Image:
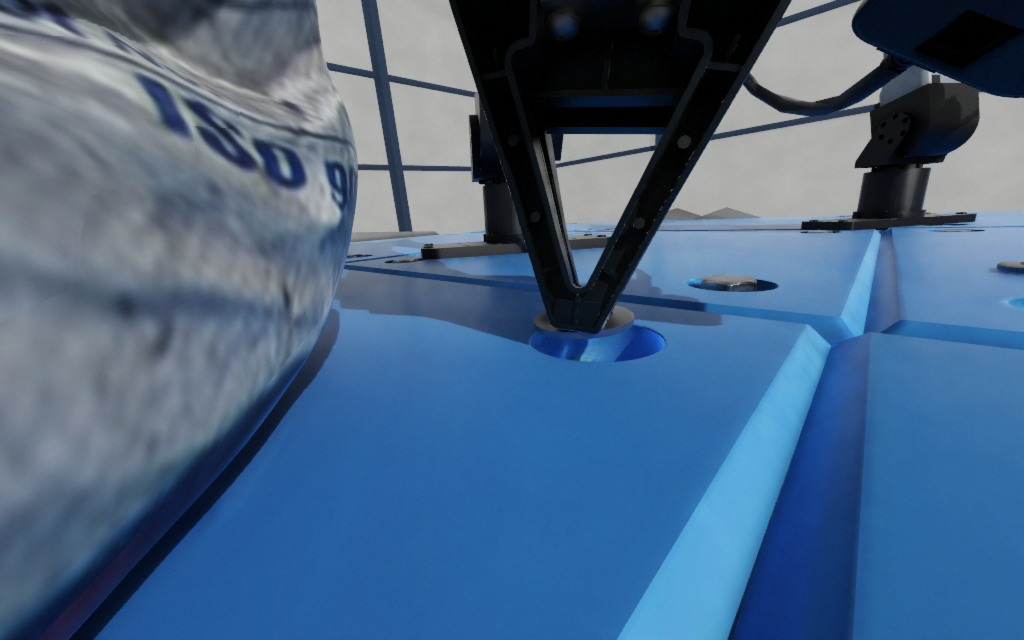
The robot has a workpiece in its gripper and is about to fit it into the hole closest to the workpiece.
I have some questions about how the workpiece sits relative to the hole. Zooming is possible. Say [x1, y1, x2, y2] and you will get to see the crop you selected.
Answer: [430, 140, 700, 410]
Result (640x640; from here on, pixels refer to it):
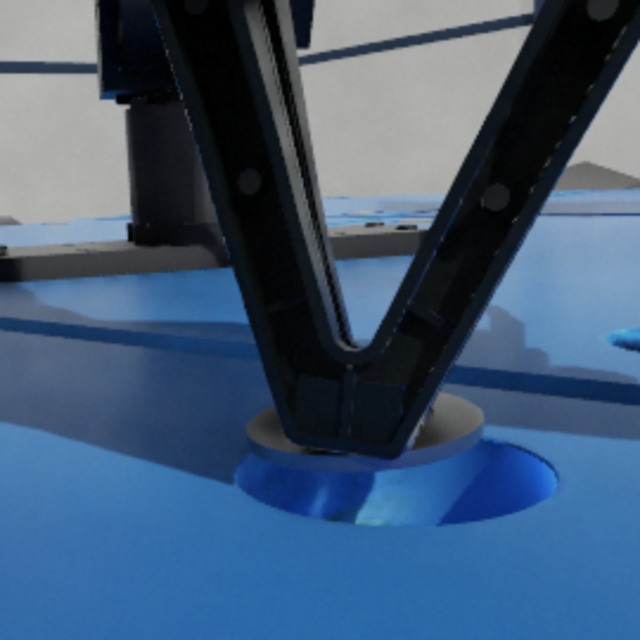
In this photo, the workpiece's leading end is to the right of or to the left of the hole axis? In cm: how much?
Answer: 0.36 cm left
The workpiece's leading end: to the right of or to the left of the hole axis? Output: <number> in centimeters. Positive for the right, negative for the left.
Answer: -0.36
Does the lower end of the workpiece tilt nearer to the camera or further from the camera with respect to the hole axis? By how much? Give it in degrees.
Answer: 1° further
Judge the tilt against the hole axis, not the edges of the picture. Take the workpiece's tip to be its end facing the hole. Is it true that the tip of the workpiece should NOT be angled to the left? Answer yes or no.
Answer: no
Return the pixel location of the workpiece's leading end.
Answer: (362, 435)
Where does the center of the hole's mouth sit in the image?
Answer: (391, 468)
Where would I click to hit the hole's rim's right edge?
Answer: (557, 470)
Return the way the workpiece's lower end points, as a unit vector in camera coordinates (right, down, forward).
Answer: [0.11, 0.96, 0.26]
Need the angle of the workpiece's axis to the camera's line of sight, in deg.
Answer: 73
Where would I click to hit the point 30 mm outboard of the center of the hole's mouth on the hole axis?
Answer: (393, 231)
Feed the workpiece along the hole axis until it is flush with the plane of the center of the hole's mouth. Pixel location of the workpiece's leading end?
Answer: (362, 466)
